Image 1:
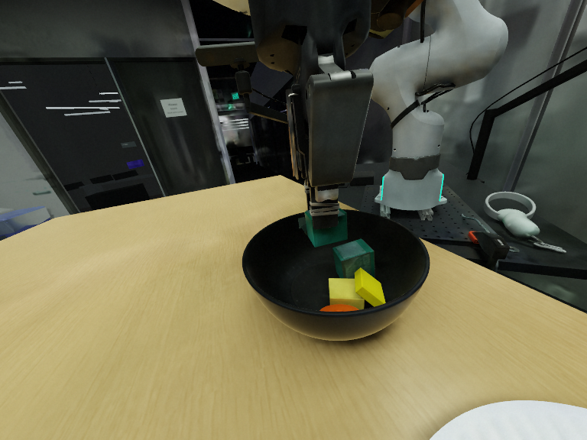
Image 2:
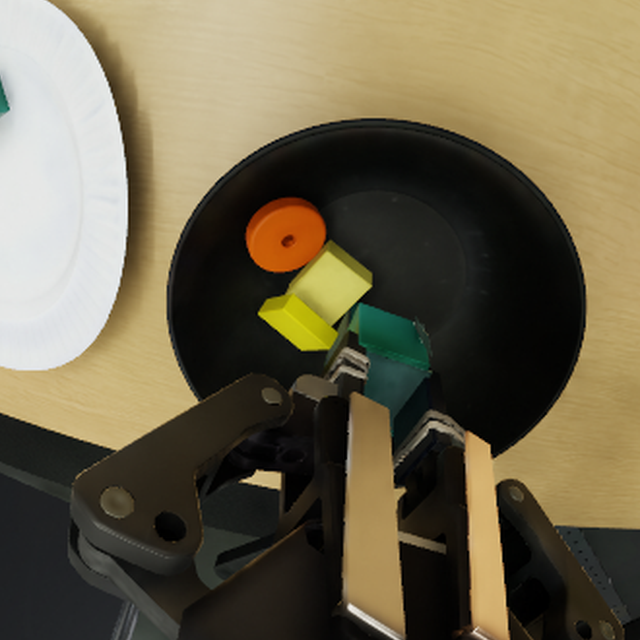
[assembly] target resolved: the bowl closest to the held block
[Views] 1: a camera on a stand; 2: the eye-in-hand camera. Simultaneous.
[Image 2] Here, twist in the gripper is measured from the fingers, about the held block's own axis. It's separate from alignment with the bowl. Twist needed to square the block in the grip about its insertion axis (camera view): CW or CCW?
CW
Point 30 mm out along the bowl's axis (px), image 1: (325, 213)
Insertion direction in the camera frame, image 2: [-0.04, -0.51, 0.86]
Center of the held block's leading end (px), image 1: (326, 237)
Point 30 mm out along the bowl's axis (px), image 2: (374, 391)
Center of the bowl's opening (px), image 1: (326, 240)
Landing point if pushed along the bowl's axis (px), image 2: (375, 343)
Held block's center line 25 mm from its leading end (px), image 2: (377, 386)
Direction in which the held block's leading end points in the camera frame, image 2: [-0.08, -0.50, 0.86]
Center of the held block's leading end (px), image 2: (375, 347)
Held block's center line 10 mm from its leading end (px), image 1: (325, 229)
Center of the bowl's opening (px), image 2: (376, 344)
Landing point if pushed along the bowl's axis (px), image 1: (326, 240)
